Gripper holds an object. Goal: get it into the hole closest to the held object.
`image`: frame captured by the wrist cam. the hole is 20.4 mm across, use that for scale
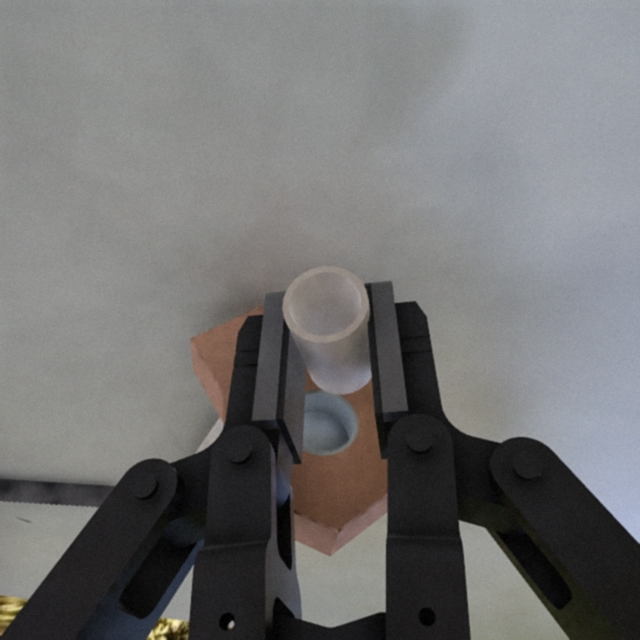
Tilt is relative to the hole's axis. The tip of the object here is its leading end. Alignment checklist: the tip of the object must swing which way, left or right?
left
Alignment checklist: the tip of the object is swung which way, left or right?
right
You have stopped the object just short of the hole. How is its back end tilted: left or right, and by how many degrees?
Left, 11°
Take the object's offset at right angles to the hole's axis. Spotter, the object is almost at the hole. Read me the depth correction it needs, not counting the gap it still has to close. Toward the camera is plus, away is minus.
+4.0 mm
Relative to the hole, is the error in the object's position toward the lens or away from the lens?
Away from the lens
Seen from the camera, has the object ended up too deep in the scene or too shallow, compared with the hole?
Too deep
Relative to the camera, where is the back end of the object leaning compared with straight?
Toward the camera
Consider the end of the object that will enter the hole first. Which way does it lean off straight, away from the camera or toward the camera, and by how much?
Away from the camera, 18°
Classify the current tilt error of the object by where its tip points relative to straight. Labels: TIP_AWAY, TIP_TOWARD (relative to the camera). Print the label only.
TIP_AWAY
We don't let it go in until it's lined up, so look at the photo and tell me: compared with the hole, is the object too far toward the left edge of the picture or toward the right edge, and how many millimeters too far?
Toward the right edge, 2.0 mm
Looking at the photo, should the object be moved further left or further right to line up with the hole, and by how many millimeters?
Further left, 2.0 mm
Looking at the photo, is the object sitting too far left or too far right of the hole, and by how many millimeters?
Too far right, 2.0 mm
